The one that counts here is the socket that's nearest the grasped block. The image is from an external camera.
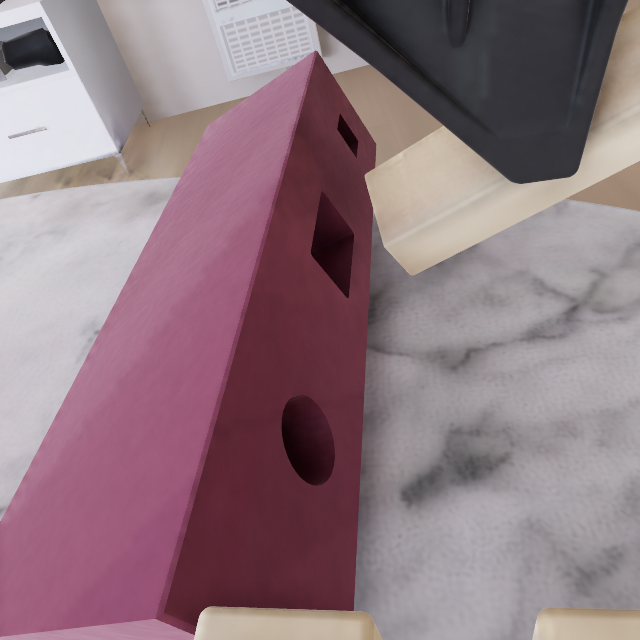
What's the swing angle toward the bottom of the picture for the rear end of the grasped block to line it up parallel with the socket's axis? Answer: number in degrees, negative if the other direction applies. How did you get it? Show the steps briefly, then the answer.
Leading end at (386, 225)
50 mm back along its center line: (600, 104)
If it were straight, that would be at (609, 119)
The difference has a component of 17.2 px toward the top of the picture
At about 5.05 px/mm, that's 17.2 / 5.05 = 3.4 mm
Its rear end leans asin(3.4 / 50) = 4° that way, so its leading end points toward the bottom of the picture
Final answer: 4
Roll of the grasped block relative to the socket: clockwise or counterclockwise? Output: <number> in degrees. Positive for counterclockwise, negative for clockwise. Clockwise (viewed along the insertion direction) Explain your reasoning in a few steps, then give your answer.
Across its leading end, its midline runs from (376, 190) to (397, 263)
Matched to the socket, that would run from (382, 199) to (390, 255)
So it's rolled about 15° counterclockwise
Final answer: 15
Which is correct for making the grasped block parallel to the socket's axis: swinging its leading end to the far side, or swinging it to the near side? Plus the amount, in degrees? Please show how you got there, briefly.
If it were straight, the grasped block would be seen about 73° from end-on
It's seen about 77° from end-on
Its rear end leans 77 - 73 = 4° to the far side, so its leading end points to the near side
Final answer: 4° to the far side
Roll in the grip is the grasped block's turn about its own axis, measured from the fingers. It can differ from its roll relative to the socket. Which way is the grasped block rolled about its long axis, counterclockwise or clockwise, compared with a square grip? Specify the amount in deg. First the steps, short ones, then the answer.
Across its leading end, its midline runs from (376, 190) to (397, 263)
Square in the fingers, that would run from (382, 198) to (391, 256)
So it's rolled about 14° counterclockwise
Final answer: 14° counterclockwise
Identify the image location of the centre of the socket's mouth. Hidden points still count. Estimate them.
(334, 242)
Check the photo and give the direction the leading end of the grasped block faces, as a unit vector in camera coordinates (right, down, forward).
[-0.82, 0.42, 0.40]
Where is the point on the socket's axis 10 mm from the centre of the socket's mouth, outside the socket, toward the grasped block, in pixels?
(369, 226)
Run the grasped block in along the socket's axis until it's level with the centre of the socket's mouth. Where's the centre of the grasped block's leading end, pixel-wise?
(338, 248)
